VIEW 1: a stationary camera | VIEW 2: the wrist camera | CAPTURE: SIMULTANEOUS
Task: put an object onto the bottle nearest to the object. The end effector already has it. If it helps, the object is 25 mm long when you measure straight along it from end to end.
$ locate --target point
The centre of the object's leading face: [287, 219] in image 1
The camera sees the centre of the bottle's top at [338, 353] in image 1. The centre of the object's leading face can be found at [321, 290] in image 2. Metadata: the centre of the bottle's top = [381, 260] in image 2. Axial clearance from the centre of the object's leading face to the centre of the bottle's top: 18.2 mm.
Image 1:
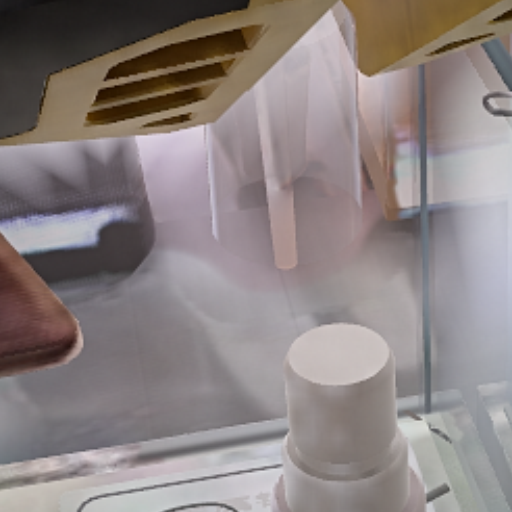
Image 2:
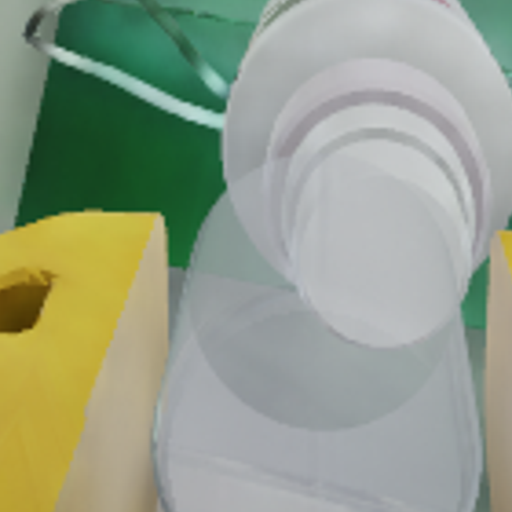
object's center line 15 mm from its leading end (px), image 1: [280, 101]
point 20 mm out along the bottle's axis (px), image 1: [328, 205]
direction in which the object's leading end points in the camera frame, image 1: [0.06, 0.79, 0.61]
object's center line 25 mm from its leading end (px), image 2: [315, 461]
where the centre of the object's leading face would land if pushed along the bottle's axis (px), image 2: [324, 225]
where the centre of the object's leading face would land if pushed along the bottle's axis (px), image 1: [298, 352]

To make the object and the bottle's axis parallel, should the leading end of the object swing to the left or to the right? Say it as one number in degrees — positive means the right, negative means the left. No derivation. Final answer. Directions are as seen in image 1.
+1

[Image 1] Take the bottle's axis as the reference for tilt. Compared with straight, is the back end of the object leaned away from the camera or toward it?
Toward the camera

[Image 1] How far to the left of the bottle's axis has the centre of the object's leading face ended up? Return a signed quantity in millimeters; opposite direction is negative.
+4.6

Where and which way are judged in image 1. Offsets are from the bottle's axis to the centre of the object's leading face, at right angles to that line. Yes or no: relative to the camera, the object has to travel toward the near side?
Yes

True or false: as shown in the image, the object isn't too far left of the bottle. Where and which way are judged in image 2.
False

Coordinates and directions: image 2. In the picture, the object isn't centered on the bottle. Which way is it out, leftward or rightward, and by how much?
Leftward, 4.0 mm

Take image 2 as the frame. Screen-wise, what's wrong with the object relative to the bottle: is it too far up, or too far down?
It's too far up on the screen.

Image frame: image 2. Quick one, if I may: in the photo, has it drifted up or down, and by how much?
Up, 2.3 mm
